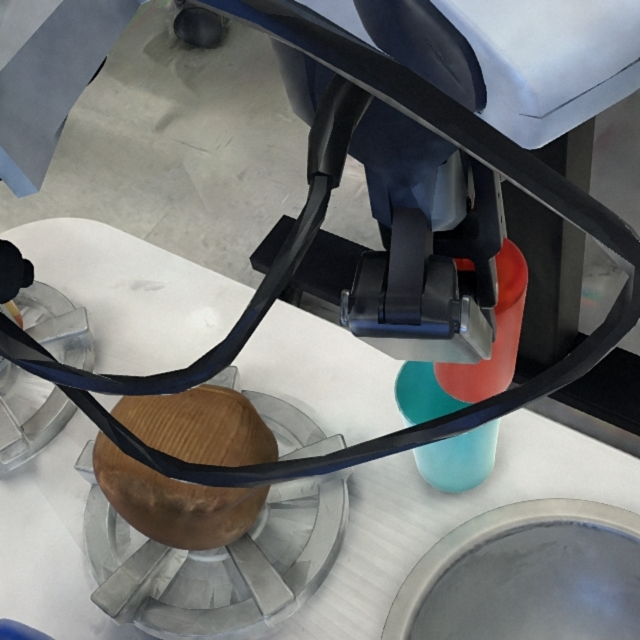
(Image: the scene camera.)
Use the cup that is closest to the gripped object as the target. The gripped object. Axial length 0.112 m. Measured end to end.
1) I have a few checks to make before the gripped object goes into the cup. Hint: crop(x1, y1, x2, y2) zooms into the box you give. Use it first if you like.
crop(340, 190, 640, 490)
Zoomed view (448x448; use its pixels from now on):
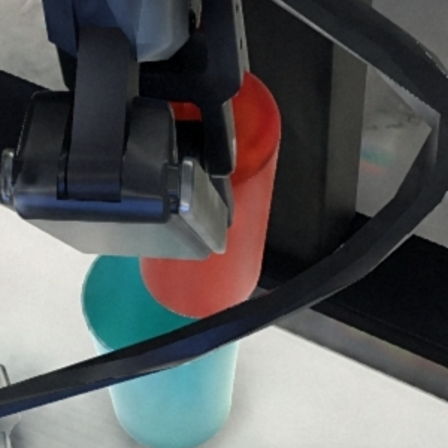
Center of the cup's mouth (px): [163, 294]
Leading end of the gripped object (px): [199, 264]
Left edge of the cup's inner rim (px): [83, 298]
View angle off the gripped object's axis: 23°
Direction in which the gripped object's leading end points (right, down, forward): [0.12, 0.44, 0.89]

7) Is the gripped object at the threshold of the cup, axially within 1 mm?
No
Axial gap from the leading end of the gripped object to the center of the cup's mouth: 14 mm
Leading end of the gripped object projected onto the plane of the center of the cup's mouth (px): [201, 290]
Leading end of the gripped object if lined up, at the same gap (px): [161, 269]

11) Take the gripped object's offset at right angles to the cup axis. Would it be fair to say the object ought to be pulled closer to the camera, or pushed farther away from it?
pulled

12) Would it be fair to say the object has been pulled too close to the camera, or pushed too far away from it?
pushed

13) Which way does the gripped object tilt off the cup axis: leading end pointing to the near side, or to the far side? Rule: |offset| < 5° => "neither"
Far side

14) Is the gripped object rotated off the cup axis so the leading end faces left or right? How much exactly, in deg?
2° left

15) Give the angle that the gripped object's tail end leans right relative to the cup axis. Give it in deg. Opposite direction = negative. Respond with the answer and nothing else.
2
